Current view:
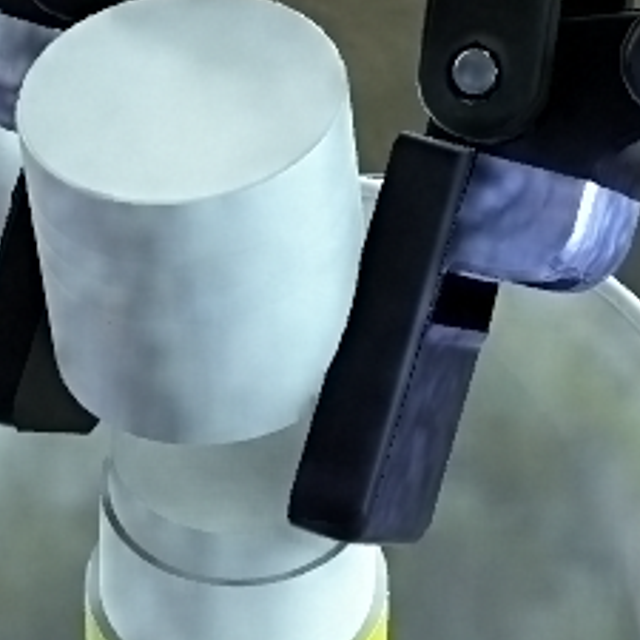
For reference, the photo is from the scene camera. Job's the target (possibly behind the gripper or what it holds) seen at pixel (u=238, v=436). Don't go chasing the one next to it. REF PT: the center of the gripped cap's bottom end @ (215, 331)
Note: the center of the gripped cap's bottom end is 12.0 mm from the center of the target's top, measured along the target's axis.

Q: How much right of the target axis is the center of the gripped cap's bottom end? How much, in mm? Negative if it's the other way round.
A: -2.3

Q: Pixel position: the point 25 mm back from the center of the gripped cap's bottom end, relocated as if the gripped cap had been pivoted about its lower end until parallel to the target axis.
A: (216, 135)

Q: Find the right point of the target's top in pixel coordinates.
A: (367, 436)

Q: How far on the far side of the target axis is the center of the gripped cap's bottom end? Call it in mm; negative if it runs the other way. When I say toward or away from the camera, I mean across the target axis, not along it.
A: +2.0

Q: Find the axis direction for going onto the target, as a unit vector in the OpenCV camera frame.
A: [-0.04, 0.78, 0.63]

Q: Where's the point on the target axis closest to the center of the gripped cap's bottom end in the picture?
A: (239, 347)

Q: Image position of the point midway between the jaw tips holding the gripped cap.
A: (193, 475)

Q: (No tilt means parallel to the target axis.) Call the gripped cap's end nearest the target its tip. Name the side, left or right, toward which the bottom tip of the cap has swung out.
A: right

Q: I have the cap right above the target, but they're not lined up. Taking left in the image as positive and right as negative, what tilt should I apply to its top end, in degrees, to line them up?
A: -6°

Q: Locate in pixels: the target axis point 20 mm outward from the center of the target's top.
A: (239, 286)

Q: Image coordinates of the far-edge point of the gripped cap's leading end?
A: (216, 223)

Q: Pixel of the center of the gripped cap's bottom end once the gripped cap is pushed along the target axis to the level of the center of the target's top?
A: (214, 420)

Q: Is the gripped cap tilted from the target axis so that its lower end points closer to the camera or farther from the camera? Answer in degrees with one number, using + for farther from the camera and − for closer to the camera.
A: -1

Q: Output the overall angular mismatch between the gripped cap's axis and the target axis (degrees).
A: 6°
